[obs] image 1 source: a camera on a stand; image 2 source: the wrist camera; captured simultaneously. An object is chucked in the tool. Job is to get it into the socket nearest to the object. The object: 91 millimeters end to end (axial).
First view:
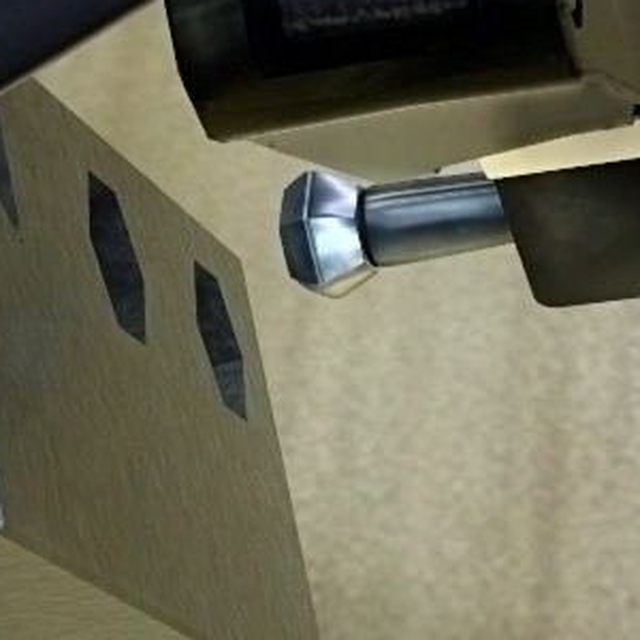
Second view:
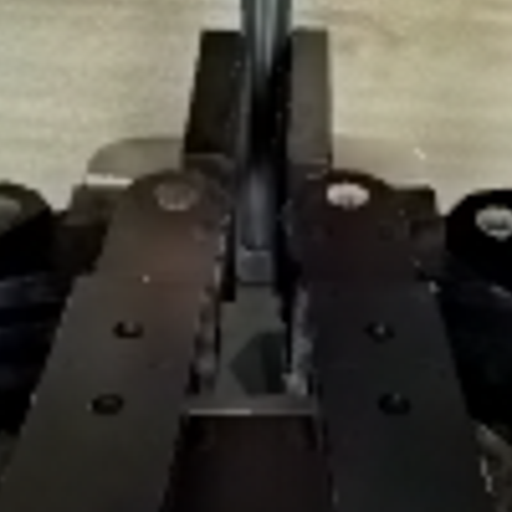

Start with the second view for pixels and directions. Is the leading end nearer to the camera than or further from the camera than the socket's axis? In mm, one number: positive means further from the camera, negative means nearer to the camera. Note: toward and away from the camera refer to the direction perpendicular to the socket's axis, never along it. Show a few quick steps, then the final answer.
The second view: leading end at [258, 273], socket at [278, 361]
The first view: leading end at [291, 240], socket at [117, 258]
Let g be the gap along the axis, d the offset away from the second view's camera, and s the offset to the right in the second view
s ≈ -0.9 mm
In the second view it looks 14.4 mm out along the axis: 0.7 g + 0.72 d = 14.4
In the first view it looks 15.7 mm out along the axis: 0.97 g + 0.18 d - 0.14 s = 15.7
Solving: g = 15.1 mm, d = 5.4 mm
Answer: 5.4

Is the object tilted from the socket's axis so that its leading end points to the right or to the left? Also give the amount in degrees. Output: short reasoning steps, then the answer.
Leading end at [258, 273]
30 mm back along its center line: [263, 121]
If it were straight, that would be at [234, 123]
The difference has a component of 28.6 px to the right
At about 6.66 px/mm, that's 28.6 / 6.66 = 4.3 mm
Its tail end leans asin(4.3 / 30) = 8° that way, so its leading end points to the left
Answer: left, 8°

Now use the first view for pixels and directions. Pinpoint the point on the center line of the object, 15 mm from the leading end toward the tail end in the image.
[449, 215]

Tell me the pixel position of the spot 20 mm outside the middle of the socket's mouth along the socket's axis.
[327, 200]

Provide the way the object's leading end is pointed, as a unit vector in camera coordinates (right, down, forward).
[-0.95, 0.15, 0.27]

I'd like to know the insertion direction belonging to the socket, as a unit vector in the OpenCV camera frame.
[-0.95, 0.26, 0.18]

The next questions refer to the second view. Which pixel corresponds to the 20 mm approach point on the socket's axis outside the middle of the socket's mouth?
[264, 271]

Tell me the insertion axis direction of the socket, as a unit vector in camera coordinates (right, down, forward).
[0.08, 0.85, 0.51]

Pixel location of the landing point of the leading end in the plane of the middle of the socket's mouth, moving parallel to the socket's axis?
[269, 338]

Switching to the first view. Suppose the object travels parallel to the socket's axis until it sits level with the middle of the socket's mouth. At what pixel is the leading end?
[137, 283]

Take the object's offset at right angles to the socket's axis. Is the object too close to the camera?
No.
